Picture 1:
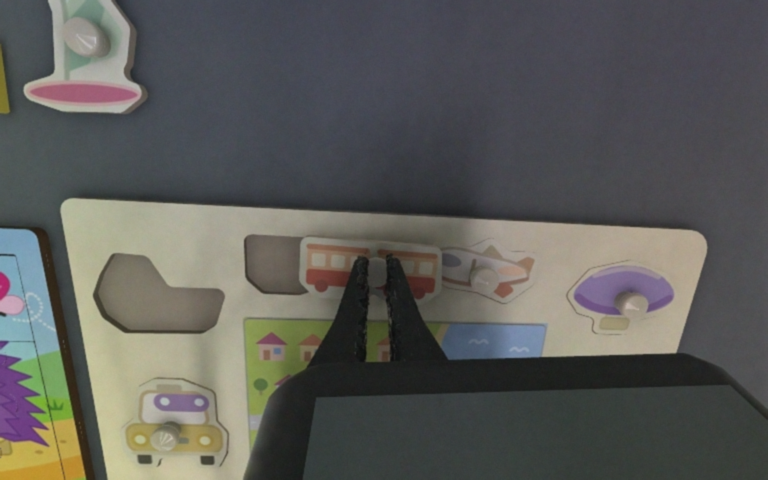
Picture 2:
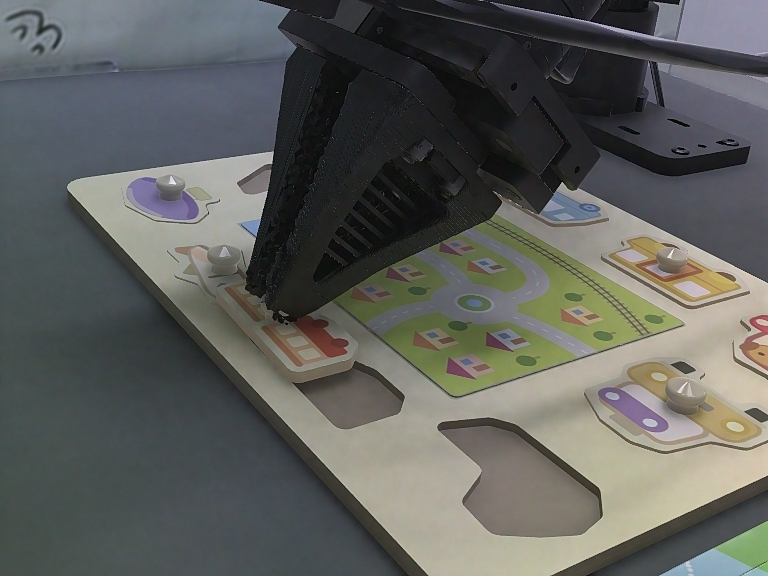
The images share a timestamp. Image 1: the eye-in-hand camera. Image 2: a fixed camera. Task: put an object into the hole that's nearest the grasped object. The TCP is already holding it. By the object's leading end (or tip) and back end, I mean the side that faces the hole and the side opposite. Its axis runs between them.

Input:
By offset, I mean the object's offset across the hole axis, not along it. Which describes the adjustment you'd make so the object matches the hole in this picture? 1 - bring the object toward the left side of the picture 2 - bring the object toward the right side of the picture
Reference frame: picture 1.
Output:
1
